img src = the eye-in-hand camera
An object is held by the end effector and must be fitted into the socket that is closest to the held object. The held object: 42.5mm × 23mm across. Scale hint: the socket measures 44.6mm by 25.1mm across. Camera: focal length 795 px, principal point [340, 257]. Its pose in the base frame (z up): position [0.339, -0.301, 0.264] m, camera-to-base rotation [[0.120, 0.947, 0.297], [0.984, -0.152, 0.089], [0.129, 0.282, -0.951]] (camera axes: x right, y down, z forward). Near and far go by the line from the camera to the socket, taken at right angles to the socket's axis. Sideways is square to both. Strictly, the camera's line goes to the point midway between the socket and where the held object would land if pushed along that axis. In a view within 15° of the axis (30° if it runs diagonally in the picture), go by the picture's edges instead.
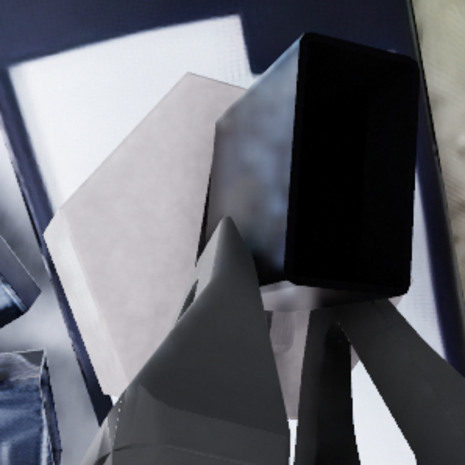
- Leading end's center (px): [256, 215]
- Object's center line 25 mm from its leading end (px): [298, 194]
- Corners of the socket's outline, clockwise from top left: [215, 140], [316, 166], [291, 354], [183, 338]
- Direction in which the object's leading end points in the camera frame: [-0.42, 0.12, 0.90]
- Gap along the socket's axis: 1.7 mm
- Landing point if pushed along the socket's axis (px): [254, 216]
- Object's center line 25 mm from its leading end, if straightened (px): [298, 194]

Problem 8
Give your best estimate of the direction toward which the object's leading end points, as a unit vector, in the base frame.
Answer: [0.33, -0.35, -0.88]

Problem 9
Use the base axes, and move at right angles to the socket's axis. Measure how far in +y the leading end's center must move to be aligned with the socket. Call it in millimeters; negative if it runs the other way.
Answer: -1.3

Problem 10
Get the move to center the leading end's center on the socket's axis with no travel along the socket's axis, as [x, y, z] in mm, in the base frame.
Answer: [6.6, -1.3, 3.0]

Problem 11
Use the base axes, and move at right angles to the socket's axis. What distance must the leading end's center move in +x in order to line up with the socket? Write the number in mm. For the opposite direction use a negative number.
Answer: 6.6

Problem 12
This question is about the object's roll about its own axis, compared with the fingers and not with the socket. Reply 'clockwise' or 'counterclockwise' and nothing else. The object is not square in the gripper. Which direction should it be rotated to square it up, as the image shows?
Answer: clockwise

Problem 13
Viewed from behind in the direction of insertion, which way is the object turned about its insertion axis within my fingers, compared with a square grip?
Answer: Anticlockwise

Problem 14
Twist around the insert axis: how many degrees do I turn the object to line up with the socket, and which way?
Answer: 4°, clockwise

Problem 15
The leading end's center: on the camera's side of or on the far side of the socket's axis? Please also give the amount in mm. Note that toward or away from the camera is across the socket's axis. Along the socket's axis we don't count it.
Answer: 3.4 mm to the far side

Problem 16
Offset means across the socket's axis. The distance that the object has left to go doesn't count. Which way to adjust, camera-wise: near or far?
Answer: Near.
